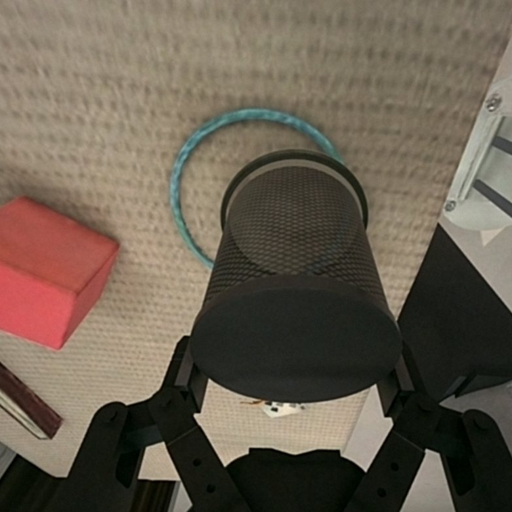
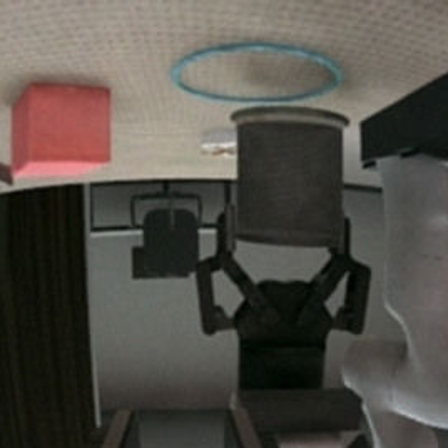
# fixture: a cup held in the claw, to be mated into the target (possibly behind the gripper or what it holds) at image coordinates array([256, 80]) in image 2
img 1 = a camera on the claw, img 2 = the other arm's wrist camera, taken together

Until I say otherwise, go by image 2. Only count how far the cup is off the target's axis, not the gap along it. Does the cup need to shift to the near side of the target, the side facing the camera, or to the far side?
far
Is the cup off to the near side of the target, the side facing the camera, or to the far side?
near
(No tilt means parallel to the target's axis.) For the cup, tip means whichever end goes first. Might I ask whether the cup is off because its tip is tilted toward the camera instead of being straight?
Yes
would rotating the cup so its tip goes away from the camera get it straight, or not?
yes
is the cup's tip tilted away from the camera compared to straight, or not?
no
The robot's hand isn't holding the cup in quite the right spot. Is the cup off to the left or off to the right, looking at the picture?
It's off to the right.
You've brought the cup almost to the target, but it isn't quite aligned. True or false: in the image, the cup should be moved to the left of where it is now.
True
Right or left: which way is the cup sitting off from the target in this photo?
right
